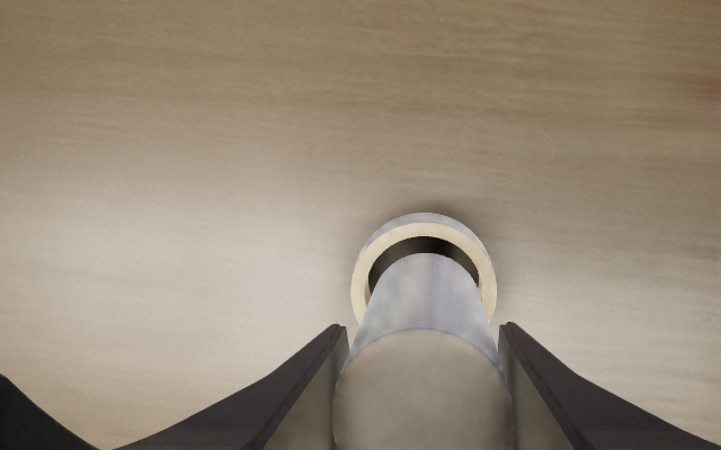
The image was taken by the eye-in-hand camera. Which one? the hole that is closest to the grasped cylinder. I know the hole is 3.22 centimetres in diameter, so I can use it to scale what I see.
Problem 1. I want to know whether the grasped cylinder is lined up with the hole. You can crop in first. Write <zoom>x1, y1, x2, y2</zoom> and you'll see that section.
<zoom>280, 60, 670, 450</zoom>
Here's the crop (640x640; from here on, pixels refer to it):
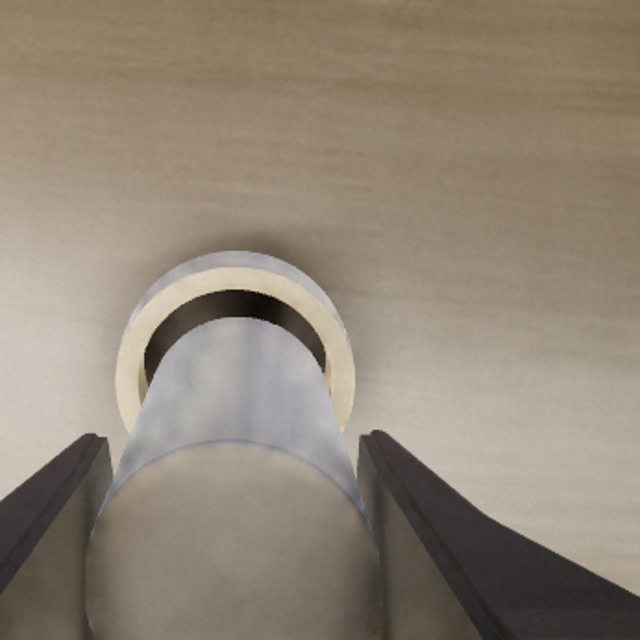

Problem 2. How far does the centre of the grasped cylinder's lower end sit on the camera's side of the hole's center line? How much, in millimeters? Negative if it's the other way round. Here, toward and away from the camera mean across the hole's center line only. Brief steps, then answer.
Leading end at (238, 403), hole at (234, 383)
Gap along the axis ≈ 6.3 mm
Pushed straight in, it lands at (238, 393)
Its miss has a component of 9.7 px away from the camera
Scale that way ≈ 5.67 px/mm
Offset = 9.7 / 5.67 = 1.7 mm
Final answer: -1.7

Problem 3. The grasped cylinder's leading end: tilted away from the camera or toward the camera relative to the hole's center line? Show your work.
If it were straight, the grasped cylinder would be seen about 17° from end-on
It's seen about 12° from end-on
Its back end leans 17 - 12 = 5° toward the camera, so its leading end points away from the camera
Final answer: Away

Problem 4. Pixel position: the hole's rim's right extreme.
(332, 381)

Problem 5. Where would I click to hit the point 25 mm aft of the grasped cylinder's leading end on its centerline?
(238, 439)

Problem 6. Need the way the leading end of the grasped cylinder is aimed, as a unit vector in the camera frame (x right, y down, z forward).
[0.09, -0.11, 0.99]

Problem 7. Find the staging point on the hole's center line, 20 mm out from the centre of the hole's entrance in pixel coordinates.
(235, 419)

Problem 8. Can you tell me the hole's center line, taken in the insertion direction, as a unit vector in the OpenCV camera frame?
[0.07, -0.20, 0.98]
